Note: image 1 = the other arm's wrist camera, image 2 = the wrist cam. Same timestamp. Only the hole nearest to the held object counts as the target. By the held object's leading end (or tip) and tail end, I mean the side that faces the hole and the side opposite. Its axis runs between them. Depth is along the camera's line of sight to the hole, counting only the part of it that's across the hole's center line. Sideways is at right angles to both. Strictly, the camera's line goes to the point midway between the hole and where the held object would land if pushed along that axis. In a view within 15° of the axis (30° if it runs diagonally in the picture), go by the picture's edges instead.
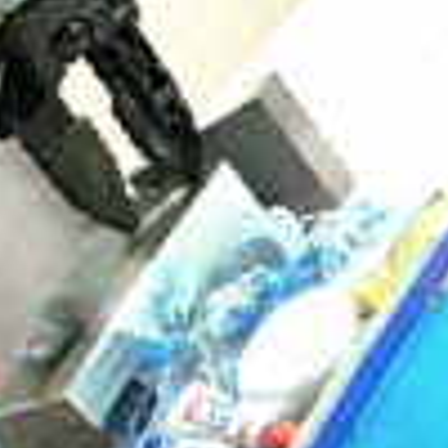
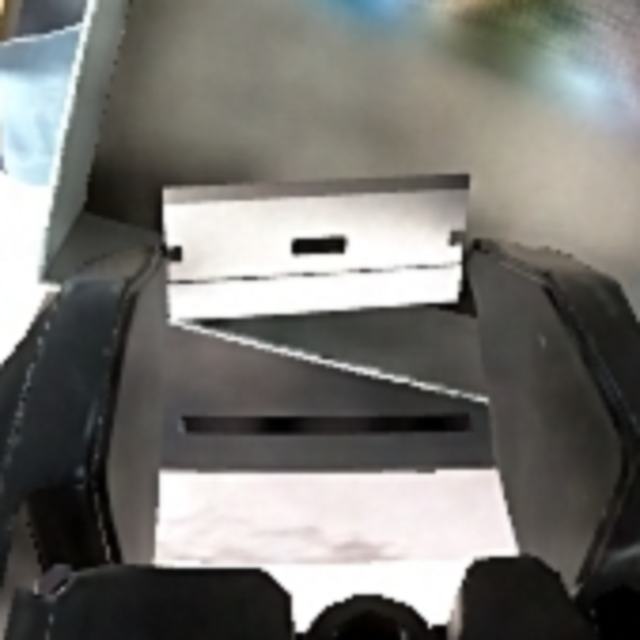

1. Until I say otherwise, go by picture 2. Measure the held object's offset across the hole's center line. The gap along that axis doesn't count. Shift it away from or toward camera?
Toward
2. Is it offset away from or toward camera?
Away
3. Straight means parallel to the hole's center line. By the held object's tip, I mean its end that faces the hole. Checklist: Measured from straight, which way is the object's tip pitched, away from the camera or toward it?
The tip is pitched 5° away from the camera.
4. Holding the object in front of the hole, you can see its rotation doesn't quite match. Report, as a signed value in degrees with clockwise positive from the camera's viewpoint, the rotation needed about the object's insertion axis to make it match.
+7 degrees
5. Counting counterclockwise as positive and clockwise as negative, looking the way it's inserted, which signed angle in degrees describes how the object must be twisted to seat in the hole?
-7°
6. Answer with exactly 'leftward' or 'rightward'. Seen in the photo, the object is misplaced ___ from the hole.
leftward
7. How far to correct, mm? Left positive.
-2.2 mm
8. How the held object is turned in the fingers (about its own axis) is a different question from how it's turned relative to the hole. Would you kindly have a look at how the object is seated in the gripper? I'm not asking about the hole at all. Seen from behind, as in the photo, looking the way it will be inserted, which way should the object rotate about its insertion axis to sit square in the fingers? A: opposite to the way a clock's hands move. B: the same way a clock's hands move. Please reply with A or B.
B
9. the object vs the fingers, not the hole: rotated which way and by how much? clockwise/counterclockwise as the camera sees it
counterclockwise, 6°
